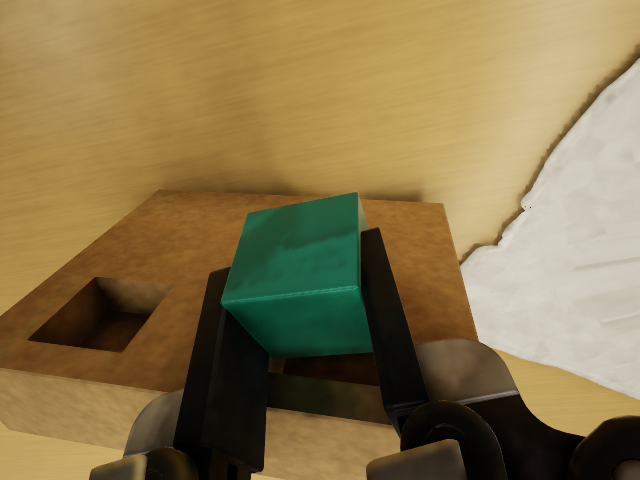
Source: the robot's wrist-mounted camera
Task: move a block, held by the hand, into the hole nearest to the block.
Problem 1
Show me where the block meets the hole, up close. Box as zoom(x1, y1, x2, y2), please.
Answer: zoom(200, 170, 500, 470)
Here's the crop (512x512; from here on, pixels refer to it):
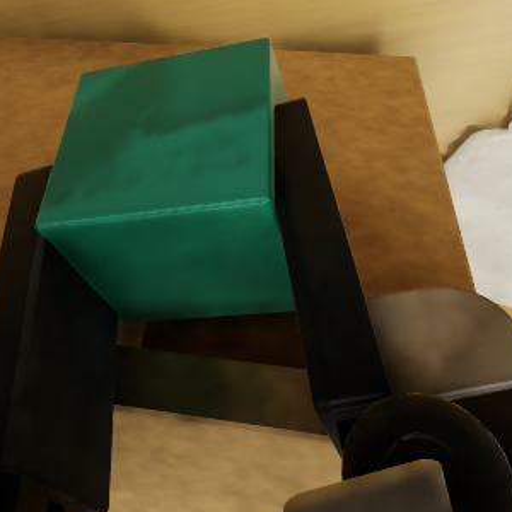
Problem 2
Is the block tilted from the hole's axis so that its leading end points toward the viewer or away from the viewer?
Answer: away
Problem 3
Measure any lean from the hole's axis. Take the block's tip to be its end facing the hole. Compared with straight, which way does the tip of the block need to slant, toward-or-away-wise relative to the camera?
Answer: Toward the camera
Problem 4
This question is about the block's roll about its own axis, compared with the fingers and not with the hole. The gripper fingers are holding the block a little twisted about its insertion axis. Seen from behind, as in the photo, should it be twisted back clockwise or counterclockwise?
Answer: Counterclockwise
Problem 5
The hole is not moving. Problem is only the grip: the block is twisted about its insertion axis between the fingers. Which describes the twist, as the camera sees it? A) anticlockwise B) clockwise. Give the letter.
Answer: B
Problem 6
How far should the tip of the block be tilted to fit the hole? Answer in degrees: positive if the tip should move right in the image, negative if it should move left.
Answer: -16°
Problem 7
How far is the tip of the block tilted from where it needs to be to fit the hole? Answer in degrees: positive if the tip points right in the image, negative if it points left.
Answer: +16°
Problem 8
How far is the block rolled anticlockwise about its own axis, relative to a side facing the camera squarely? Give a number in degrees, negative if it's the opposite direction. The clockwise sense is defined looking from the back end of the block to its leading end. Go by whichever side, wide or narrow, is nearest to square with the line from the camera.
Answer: -28
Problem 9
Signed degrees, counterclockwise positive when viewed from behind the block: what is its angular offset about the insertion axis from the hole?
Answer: +3
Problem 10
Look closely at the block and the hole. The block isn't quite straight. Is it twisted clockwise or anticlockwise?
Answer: anticlockwise
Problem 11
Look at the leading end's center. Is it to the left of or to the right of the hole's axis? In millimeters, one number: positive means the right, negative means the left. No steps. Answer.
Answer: -0.8
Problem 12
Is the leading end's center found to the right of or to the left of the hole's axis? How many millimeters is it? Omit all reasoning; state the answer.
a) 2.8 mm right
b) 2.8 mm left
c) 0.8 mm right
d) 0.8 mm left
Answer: d
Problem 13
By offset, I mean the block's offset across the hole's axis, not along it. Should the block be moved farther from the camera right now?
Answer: No
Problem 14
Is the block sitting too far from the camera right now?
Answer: Yes
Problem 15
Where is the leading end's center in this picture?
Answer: (219, 236)
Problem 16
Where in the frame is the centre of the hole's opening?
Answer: (225, 281)
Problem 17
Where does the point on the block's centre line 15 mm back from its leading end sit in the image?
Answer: (189, 181)
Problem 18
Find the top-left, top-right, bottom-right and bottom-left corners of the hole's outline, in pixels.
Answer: (155, 213), (320, 229), (318, 371), (110, 344)
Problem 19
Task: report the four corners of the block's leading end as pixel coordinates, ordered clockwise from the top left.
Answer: (146, 178), (306, 157), (314, 311), (122, 324)
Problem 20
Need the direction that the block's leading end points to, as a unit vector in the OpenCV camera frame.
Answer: [0.30, 0.66, 0.69]
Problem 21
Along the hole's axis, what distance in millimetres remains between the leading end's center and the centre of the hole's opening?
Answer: 7.2 mm
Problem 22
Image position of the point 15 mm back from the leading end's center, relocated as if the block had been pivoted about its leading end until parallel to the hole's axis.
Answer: (217, 161)
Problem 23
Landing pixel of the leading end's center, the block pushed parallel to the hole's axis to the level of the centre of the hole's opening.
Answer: (219, 267)
